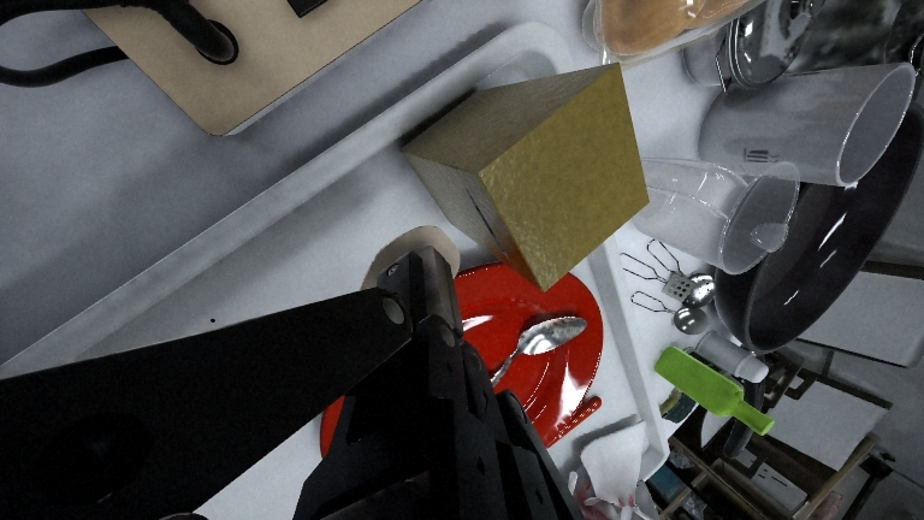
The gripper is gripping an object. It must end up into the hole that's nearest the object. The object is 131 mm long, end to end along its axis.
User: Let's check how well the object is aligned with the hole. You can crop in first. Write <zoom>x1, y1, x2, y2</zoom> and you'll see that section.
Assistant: <zoom>400, 140, 570, 310</zoom>
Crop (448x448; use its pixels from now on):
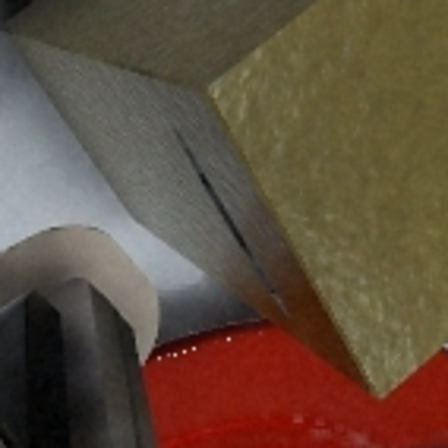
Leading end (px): (132, 261)
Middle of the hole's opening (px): (233, 229)
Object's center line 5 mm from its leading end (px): (107, 284)
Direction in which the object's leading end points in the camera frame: [0.72, -0.69, 0.09]
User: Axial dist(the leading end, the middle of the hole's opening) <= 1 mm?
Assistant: No
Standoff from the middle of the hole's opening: 16.3 mm
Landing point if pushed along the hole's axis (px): (217, 192)
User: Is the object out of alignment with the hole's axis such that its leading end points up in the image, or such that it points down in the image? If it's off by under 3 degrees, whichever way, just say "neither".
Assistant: Up
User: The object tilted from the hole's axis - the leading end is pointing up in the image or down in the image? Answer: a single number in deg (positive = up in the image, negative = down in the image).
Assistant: 4
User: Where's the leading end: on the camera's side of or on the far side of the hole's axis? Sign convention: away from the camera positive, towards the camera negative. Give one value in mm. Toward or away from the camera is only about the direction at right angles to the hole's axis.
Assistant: -7.2
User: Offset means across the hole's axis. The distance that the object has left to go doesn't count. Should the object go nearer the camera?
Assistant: No
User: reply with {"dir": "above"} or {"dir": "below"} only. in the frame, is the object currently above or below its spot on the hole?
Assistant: {"dir": "above"}
